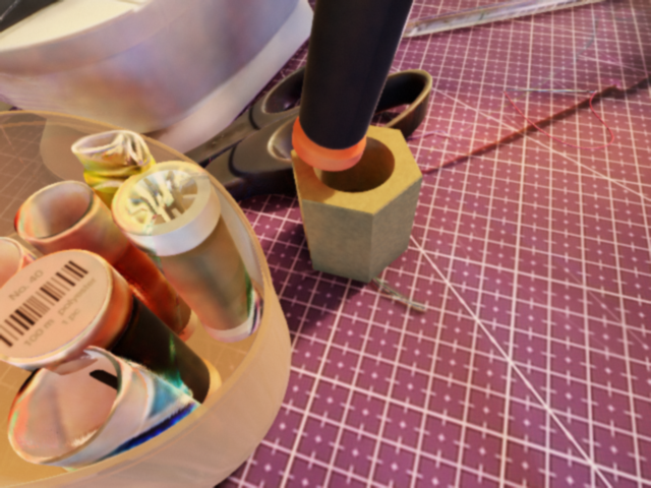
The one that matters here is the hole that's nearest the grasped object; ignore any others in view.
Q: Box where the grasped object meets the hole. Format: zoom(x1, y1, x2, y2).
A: zoom(210, 0, 510, 300)
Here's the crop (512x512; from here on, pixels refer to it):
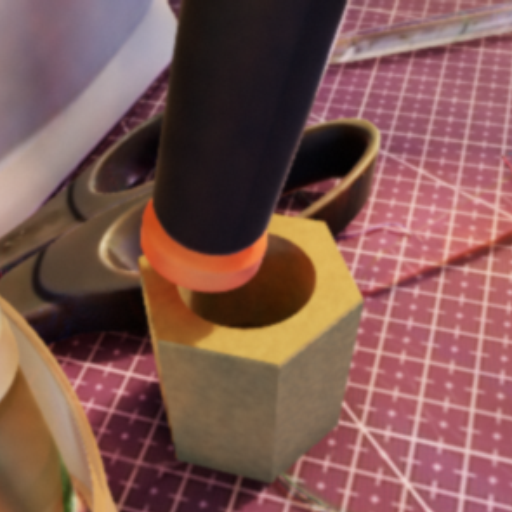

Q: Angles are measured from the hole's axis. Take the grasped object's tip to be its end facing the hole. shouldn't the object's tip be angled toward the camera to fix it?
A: yes

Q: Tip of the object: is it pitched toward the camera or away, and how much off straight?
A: Away, 3°

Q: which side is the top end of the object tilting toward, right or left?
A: right
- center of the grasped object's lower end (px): x=201, y=246
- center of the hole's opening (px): x=246, y=277
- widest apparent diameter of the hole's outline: 139 px
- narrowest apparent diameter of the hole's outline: 98 px
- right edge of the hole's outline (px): x=316, y=273
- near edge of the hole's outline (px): x=249, y=329
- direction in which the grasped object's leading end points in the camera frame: [-0.18, 0.51, 0.84]
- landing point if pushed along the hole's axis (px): x=203, y=278
